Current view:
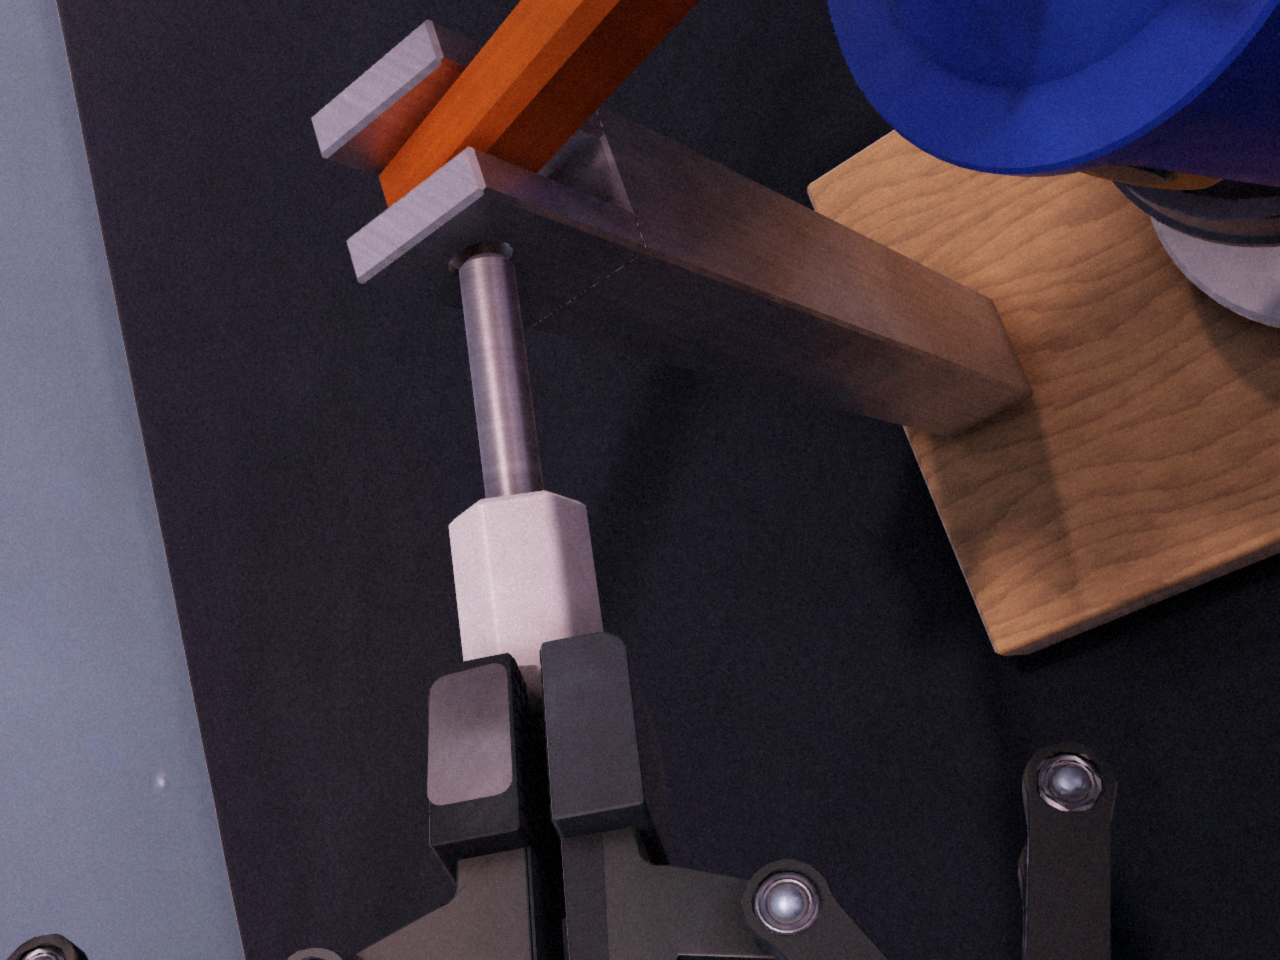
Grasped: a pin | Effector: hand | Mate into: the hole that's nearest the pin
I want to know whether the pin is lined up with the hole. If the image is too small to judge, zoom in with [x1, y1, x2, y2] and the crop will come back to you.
[330, 170, 700, 540]
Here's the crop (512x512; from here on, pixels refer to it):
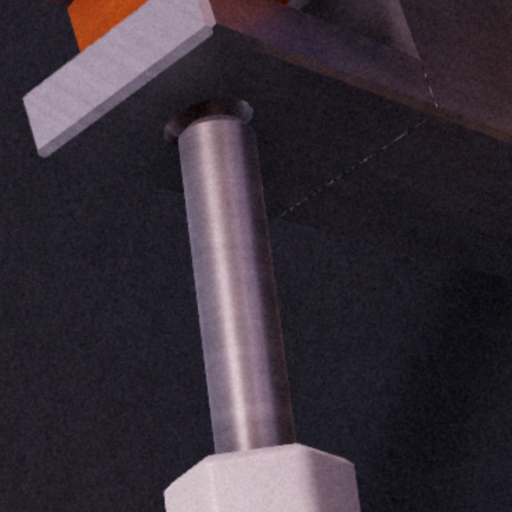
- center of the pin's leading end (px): x=215, y=127
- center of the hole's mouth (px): x=208, y=121
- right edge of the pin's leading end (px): x=253, y=121
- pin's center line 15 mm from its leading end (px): x=238, y=306
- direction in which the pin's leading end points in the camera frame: [-0.14, -0.95, 0.29]
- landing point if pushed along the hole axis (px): x=203, y=87
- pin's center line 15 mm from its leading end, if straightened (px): x=269, y=297
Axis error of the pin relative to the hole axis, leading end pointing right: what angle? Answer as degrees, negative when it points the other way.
9
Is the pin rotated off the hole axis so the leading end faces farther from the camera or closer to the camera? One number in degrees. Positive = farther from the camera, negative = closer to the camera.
-1
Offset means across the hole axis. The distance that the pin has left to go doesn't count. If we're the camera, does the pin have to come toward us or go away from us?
away from us
